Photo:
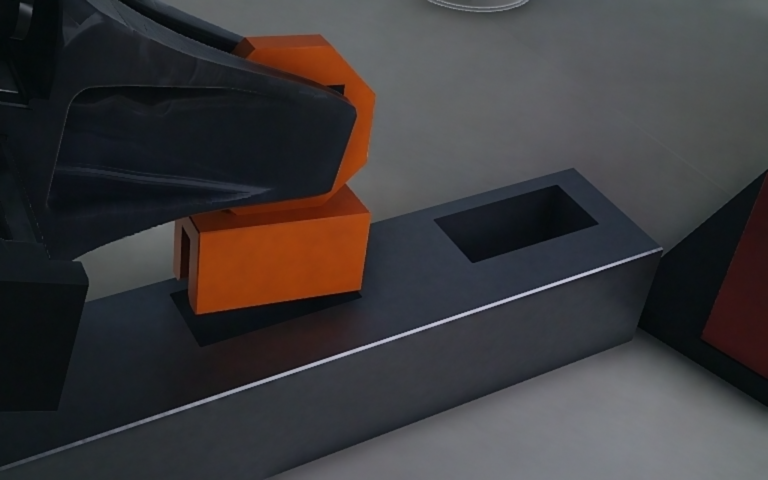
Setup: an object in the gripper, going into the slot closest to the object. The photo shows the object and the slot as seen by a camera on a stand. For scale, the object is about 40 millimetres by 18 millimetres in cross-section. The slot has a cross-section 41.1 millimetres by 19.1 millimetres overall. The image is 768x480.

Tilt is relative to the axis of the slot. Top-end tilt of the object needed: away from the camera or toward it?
The top end needs tilting 8.6° toward the camera.

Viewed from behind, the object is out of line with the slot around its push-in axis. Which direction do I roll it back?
Counterclockwise

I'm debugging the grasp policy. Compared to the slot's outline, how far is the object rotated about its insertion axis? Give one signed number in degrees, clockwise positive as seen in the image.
5.3°

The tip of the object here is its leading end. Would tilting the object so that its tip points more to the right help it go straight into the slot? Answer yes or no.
yes

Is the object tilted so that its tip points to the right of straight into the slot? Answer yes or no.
no

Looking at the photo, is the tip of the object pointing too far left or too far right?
It's pointing too far left.
